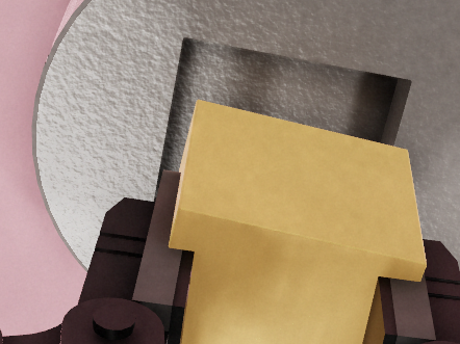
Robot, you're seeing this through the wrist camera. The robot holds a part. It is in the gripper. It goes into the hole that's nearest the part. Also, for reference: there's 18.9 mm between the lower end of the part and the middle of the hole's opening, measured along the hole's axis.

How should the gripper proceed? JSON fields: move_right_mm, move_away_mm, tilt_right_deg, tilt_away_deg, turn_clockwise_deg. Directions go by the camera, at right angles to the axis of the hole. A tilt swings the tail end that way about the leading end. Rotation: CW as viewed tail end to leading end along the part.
{"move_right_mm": 0.1, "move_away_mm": -0.1, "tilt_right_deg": 2, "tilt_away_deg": -1, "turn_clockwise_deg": -3}

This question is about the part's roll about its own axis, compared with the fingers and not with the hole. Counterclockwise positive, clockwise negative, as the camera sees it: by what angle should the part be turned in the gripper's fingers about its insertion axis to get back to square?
5.8°

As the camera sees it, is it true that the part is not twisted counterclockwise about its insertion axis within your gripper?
Yes

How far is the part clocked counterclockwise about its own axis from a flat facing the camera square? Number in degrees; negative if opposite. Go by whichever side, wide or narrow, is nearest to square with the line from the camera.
-13.0
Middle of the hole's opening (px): (276, 156)
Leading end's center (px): (278, 209)
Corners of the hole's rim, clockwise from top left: (183, 37), (412, 80), (360, 263), (148, 228)
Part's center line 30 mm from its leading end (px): (274, 318)
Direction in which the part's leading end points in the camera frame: [0.00, -0.51, 0.86]
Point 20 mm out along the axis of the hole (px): (278, 212)
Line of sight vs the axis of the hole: 27.1°
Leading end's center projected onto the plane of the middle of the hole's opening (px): (276, 157)
